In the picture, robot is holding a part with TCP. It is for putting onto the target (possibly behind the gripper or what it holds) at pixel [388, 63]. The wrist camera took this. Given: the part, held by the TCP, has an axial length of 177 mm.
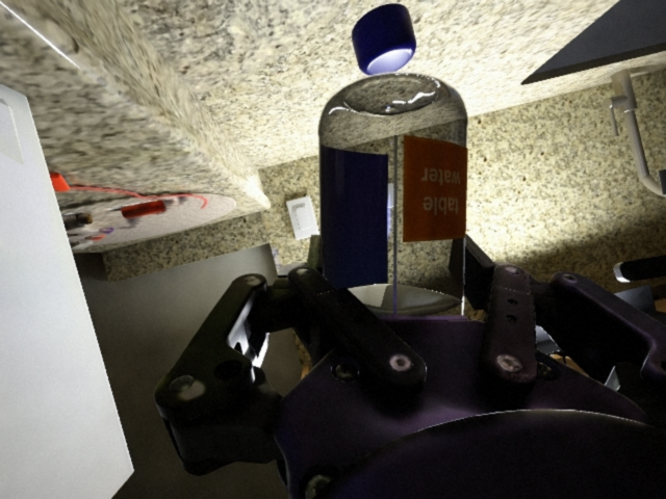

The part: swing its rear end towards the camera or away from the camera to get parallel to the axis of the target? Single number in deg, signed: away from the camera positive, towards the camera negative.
-1

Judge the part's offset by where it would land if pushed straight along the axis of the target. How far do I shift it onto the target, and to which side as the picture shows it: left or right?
3.0 mm to the right

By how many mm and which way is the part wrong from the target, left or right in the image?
3.0 mm left

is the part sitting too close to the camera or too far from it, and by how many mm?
too close to the camera, 15.7 mm

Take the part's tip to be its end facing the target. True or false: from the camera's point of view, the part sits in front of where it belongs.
True
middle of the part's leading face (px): (390, 96)
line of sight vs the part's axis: 70°
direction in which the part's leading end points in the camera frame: [-0.01, -1.00, -0.10]
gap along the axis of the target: 22.2 mm
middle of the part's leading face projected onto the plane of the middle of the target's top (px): (379, 50)
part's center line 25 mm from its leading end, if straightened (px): (403, 147)
